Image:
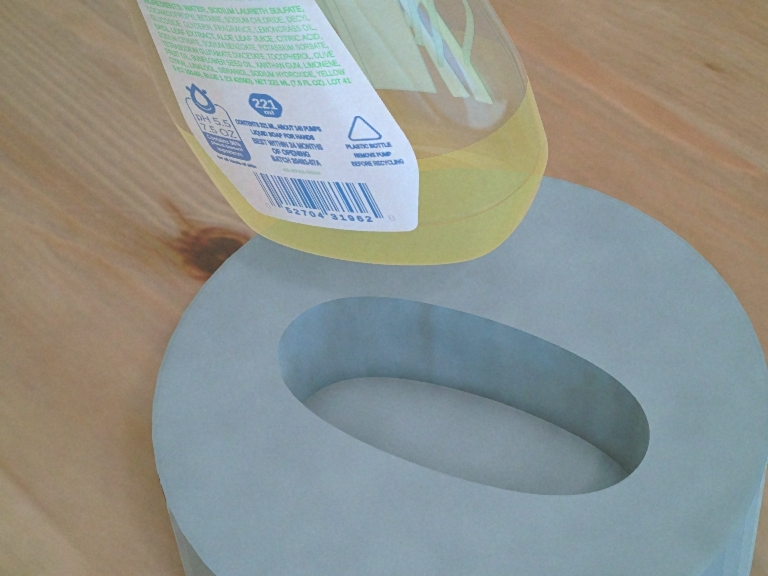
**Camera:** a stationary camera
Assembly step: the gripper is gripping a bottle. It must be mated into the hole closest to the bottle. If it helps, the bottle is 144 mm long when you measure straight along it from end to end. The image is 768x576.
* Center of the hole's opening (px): (458, 391)
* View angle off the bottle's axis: 50°
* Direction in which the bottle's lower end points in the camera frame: [0.33, 0.66, 0.68]
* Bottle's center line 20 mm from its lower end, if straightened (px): (383, 123)
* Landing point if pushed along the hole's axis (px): (398, 285)

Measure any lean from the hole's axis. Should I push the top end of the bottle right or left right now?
Right

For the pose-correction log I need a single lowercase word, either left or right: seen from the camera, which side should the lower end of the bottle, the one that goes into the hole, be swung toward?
left

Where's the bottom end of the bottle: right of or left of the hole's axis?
Left

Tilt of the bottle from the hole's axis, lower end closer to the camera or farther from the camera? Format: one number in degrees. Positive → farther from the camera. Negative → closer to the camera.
-5

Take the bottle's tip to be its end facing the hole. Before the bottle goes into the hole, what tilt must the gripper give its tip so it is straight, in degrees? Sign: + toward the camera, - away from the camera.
-5°

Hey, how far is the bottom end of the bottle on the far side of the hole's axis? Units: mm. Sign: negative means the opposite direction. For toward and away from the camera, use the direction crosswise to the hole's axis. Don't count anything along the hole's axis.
28
